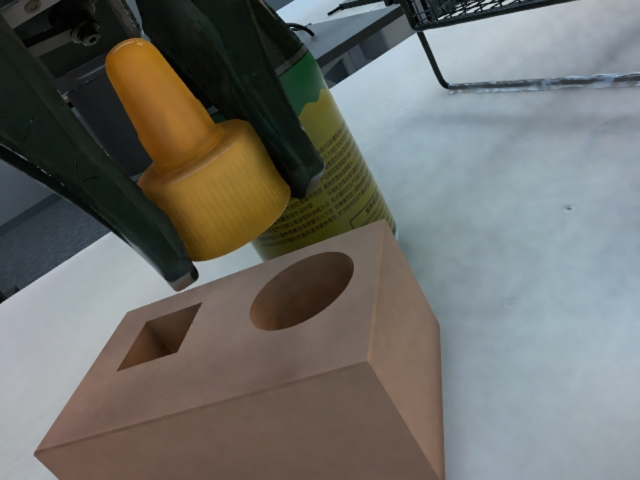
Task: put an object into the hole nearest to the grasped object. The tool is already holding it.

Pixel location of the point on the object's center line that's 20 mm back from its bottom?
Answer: (189, 150)

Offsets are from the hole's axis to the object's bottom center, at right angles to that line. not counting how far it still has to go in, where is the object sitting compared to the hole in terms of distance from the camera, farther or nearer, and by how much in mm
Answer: nearer, 6.1 mm

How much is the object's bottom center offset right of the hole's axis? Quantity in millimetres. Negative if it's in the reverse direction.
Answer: -4.8

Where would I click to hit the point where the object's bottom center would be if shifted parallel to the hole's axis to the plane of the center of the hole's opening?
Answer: (291, 307)

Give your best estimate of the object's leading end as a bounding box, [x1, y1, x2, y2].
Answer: [179, 182, 291, 263]

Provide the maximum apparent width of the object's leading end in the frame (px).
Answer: 129 px

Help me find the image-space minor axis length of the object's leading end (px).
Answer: 50 px

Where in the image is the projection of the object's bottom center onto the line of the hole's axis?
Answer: (247, 203)

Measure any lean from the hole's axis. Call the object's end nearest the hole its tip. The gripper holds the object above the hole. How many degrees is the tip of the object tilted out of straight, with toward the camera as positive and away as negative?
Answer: -3.8°

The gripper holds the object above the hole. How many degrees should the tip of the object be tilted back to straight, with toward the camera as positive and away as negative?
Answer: +3.8°

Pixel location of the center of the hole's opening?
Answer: (300, 288)

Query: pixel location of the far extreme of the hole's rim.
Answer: (286, 267)

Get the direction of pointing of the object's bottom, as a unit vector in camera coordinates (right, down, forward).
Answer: [0.44, 0.76, 0.48]

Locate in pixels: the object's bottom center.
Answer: (234, 220)
